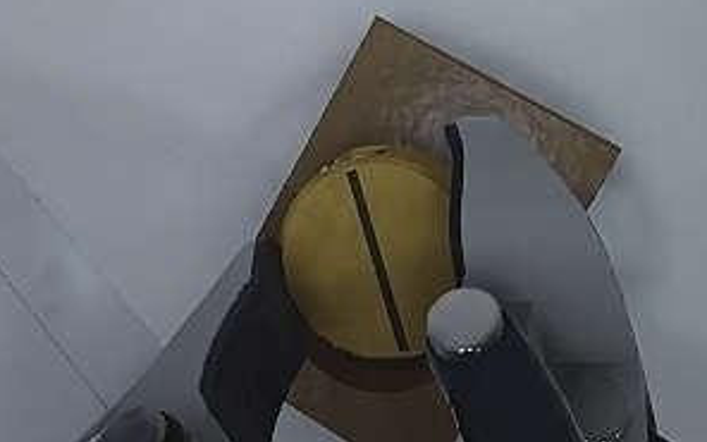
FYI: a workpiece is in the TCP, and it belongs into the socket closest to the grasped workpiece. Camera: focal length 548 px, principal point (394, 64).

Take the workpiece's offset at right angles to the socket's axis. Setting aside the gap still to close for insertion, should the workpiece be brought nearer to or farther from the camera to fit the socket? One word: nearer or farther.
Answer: farther
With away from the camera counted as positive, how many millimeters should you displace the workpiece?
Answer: 17.7 mm
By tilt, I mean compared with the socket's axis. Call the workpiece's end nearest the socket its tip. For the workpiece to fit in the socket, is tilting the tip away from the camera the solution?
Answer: Yes
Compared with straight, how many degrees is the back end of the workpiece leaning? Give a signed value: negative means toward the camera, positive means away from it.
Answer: +3°
